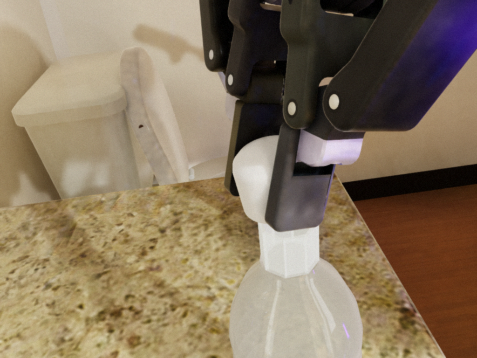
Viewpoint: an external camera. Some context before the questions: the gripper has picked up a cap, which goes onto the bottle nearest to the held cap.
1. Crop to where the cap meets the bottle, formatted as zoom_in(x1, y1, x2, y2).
zoom_in(200, 130, 370, 300)
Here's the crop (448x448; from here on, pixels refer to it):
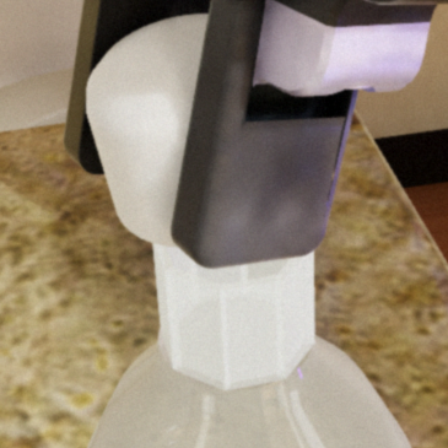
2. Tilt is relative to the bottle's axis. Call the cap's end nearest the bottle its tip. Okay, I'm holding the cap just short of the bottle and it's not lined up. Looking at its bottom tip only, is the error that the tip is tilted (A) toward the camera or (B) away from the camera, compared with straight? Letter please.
B
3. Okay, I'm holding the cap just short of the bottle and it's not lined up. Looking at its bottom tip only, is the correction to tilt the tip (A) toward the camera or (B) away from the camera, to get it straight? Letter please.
A
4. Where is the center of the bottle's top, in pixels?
(231, 240)
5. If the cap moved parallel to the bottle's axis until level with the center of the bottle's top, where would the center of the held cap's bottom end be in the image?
(210, 213)
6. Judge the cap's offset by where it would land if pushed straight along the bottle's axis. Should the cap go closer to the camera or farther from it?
Closer
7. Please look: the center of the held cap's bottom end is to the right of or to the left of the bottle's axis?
Left
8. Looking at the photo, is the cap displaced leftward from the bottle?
Yes
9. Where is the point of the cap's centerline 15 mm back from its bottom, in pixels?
(187, 101)
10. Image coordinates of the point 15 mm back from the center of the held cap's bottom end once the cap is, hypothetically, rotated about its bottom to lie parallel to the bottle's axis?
(203, 95)
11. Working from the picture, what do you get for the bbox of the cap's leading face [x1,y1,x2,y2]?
[115, 127, 305, 249]
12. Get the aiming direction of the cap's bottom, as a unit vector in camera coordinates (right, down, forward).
[0.25, 0.81, 0.54]
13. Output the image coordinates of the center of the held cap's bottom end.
(209, 184)
